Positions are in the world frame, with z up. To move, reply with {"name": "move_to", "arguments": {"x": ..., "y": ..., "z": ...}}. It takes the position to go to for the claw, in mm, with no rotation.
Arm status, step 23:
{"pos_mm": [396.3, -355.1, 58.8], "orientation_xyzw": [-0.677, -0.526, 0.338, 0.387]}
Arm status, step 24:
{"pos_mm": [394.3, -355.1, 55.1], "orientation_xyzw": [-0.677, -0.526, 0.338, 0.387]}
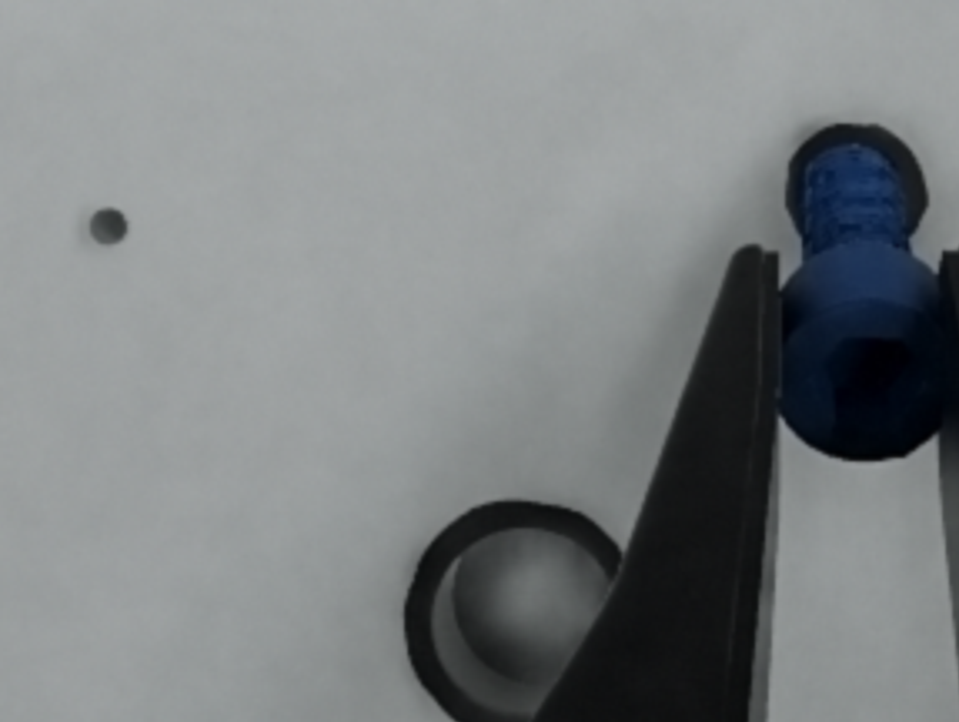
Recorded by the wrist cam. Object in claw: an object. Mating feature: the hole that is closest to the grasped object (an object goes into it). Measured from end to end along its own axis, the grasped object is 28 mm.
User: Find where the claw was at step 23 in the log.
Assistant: [396.3, -355.1, 58.8]
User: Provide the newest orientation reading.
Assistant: [-0.677, -0.526, 0.338, 0.387]
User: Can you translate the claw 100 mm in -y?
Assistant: {"name": "move_to", "arguments": {"x": 394.3, "y": -455.1, "z": 55.1}}
